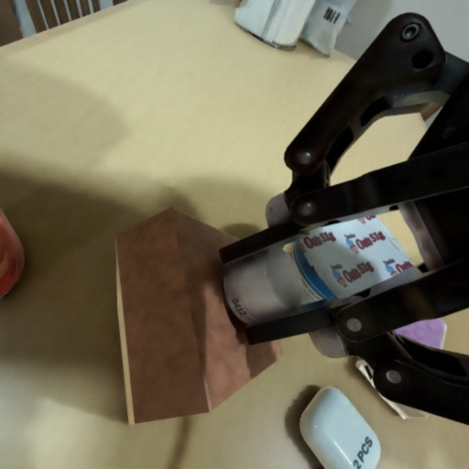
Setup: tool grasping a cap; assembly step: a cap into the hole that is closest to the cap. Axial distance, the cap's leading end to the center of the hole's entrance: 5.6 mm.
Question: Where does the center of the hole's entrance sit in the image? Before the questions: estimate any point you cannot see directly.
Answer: (239, 301)
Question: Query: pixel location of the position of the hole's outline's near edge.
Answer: (224, 306)
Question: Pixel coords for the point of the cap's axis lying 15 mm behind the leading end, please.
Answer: (271, 282)
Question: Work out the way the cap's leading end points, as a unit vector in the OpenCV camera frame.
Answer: [-0.72, 0.37, 0.58]
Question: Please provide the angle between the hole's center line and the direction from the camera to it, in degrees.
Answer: 67°
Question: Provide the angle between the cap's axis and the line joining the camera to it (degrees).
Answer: 52°
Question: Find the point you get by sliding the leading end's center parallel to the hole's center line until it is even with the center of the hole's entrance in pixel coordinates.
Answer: (236, 293)
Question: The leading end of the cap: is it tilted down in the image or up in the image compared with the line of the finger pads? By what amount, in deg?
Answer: 0°
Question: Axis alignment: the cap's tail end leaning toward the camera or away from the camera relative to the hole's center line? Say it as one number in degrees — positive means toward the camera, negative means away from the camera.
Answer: 17
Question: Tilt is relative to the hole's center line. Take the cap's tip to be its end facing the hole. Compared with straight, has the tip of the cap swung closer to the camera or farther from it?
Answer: farther
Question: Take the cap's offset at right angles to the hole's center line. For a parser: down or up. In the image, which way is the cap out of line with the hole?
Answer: up
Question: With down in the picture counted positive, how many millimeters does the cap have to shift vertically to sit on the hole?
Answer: 4.0 mm
